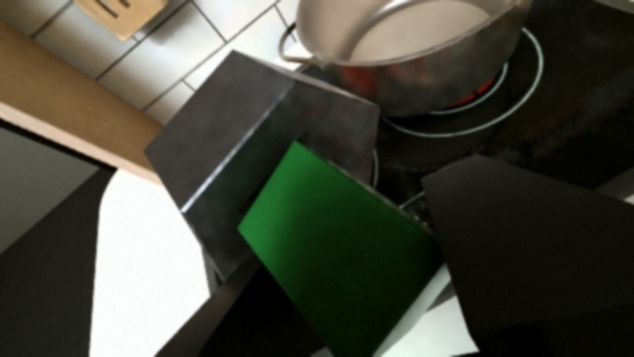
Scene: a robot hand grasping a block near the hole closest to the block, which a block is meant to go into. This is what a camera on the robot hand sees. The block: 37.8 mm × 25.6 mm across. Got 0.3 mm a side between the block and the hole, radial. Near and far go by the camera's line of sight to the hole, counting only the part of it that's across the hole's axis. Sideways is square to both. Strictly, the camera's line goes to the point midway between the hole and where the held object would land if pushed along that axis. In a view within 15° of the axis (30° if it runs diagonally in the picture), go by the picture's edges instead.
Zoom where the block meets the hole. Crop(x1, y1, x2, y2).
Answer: crop(110, 7, 460, 357)
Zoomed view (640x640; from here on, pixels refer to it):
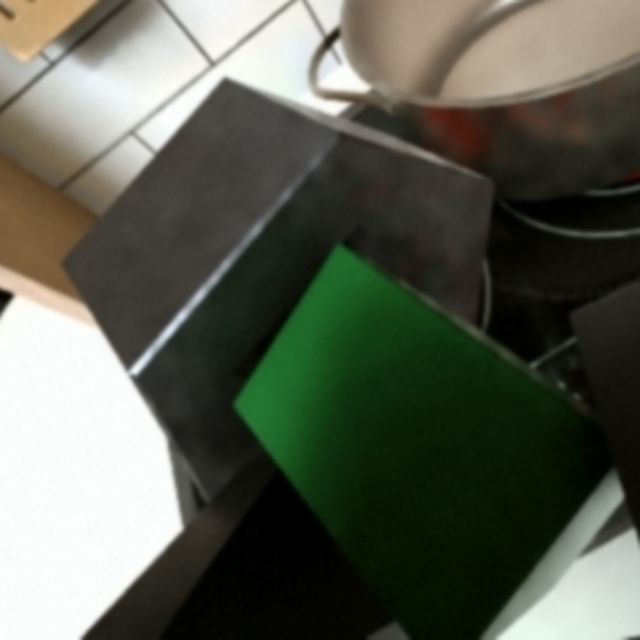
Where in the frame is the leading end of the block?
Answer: (364, 351)
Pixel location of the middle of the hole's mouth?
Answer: (360, 347)
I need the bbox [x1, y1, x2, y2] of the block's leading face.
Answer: [230, 240, 458, 423]
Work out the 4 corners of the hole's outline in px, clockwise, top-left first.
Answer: (359, 223), (445, 329), (361, 432), (231, 374)
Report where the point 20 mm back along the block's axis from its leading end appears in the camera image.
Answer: (456, 433)
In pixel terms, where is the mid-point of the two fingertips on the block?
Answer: (468, 425)
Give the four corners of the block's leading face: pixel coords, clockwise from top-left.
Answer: (337, 240), (458, 315), (382, 423), (230, 404)
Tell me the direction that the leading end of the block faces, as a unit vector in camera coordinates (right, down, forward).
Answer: [-0.64, -0.51, 0.58]
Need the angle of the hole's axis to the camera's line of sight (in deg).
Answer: 56°
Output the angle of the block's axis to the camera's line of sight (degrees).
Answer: 56°
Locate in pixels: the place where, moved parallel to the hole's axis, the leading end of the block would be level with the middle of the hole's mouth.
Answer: (355, 343)
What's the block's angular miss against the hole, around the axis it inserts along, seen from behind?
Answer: 11 degrees counterclockwise
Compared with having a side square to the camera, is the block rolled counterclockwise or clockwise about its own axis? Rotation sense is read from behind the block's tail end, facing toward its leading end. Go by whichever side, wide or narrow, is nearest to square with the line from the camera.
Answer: counterclockwise
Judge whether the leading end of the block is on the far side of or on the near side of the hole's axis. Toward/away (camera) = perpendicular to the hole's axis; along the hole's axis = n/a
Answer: near side
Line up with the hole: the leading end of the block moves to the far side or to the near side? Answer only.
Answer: far side
